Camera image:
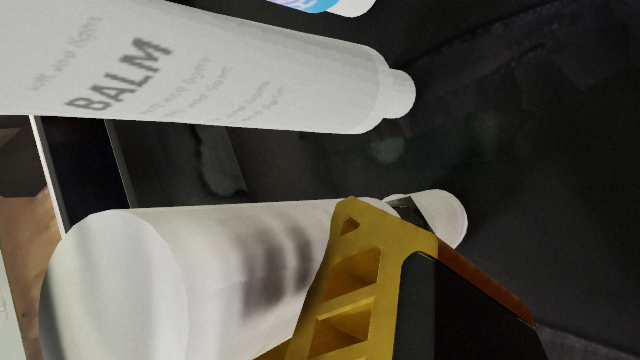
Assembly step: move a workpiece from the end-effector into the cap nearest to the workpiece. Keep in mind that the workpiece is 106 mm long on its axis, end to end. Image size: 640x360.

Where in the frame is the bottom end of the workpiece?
(398, 233)
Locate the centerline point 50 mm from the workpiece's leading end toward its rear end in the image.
(315, 258)
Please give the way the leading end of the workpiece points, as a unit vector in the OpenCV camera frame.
[0.50, -0.03, 0.86]
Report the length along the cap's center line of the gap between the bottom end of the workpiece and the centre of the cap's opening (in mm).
1.9 mm
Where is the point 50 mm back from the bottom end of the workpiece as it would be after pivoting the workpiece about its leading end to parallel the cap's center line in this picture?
(289, 264)
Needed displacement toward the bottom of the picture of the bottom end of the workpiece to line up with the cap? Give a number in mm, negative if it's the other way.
0.0
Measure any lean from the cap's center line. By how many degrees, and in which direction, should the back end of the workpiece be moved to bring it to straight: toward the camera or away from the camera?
8.8°, away from the camera
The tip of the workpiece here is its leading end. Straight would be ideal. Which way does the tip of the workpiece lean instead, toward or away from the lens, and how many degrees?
Away from the lens, 8.8°
